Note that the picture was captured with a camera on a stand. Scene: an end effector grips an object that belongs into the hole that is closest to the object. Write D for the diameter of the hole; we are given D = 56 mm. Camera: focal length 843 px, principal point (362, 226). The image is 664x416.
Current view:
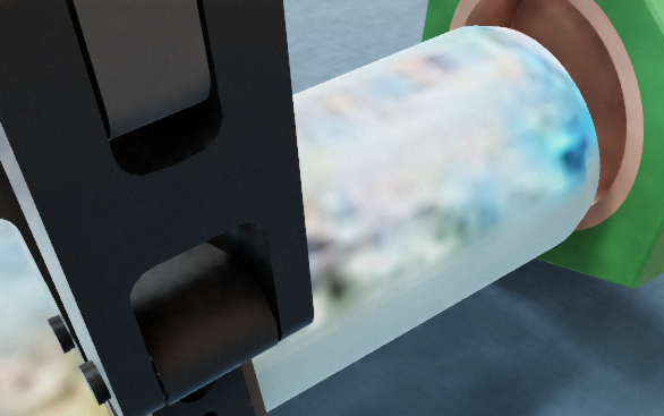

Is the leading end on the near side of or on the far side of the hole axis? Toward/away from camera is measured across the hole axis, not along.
Far side
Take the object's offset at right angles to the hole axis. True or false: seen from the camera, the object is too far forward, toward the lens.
False
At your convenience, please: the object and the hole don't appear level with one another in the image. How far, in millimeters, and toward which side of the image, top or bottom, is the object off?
Toward the bottom, 5.0 mm
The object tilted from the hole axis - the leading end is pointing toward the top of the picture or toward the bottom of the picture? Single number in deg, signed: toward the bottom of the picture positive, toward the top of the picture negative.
-3.5
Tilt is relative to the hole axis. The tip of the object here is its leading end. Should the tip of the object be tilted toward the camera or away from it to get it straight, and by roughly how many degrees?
Away from the camera, 3.0°
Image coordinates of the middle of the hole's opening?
(532, 103)
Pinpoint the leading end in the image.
(520, 130)
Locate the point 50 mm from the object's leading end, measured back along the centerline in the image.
(345, 215)
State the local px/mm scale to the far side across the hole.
2.8
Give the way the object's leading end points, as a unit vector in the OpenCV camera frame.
[0.82, -0.41, 0.40]
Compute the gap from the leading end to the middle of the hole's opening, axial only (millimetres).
4.8 mm
